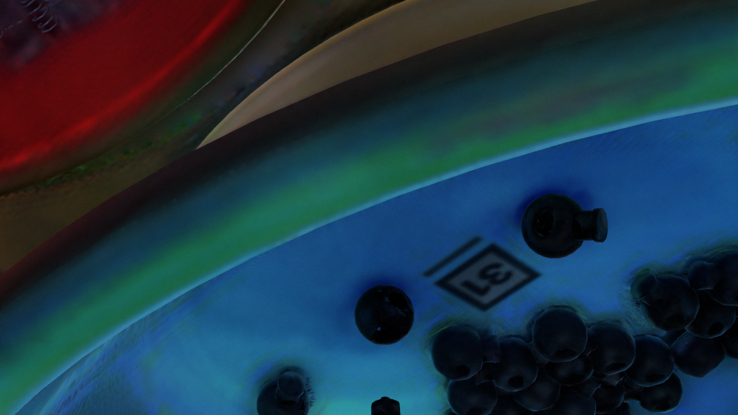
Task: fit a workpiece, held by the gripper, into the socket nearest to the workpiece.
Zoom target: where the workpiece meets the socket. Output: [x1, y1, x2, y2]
[300, 265, 450, 415]
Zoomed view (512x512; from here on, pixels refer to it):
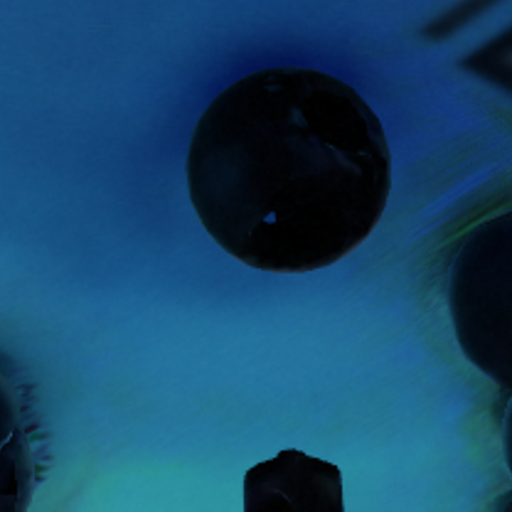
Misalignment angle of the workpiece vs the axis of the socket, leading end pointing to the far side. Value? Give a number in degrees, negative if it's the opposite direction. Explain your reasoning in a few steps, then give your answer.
If it were straight, the workpiece would be seen about 61° from end-on
It's seen about 63° from end-on
Its rear end leans 63 - 61 = 2° to the far side, so its leading end points to the near side
=> -2
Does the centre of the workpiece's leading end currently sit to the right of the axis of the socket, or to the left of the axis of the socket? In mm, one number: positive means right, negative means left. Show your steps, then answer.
Leading end at (290, 455), socket at (300, 234)
Gap along the axis ≈ 18.3 mm
Pushed straight in, it lands at (258, 272)
Its miss has a component of 47.9 px left
Scale that way ≈ 11.42 px/mm
Offset = 47.9 / 11.42 = 4.2 mm
=> -4.2
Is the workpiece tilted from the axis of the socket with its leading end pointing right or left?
right
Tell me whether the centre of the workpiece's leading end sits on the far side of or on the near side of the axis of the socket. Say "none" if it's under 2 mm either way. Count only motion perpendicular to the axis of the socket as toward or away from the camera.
far side
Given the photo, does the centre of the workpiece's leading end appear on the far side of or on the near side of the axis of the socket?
far side
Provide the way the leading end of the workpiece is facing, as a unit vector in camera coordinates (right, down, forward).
[-0.04, -0.76, 0.64]
